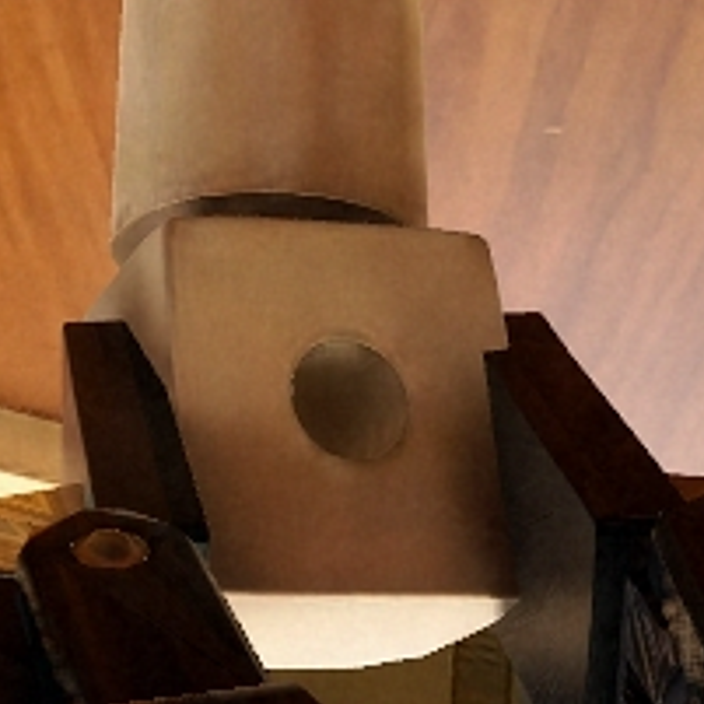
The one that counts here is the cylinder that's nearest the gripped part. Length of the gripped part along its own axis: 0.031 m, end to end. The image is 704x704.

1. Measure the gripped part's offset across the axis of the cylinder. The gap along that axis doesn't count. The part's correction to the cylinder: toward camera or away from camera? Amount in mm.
Away from camera, 3.0 mm.
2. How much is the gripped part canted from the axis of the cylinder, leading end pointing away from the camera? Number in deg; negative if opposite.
-1
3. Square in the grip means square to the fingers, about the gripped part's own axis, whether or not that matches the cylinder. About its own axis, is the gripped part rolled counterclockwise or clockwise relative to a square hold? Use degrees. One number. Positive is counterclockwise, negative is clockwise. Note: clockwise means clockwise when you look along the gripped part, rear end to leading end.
-12
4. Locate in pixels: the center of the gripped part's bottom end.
x=268, y=281
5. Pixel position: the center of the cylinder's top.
x=268, y=258
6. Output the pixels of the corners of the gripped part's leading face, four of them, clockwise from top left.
x=159, y=208, x=492, y=229, x=359, y=342, x=67, y=328
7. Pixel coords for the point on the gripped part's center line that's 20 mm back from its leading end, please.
x=291, y=508
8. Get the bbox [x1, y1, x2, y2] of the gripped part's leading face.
[67, 208, 492, 342]
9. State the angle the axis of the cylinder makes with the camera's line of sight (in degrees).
68
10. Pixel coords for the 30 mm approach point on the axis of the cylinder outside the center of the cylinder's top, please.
x=269, y=596
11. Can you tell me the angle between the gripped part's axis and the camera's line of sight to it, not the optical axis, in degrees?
70
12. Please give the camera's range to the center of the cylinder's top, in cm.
18.0 cm
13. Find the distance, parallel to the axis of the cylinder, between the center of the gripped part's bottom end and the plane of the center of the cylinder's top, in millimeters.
3.4 mm
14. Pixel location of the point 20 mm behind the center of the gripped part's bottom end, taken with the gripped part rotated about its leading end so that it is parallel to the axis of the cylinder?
x=269, y=507
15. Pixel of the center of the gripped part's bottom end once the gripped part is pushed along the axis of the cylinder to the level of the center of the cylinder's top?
x=268, y=245
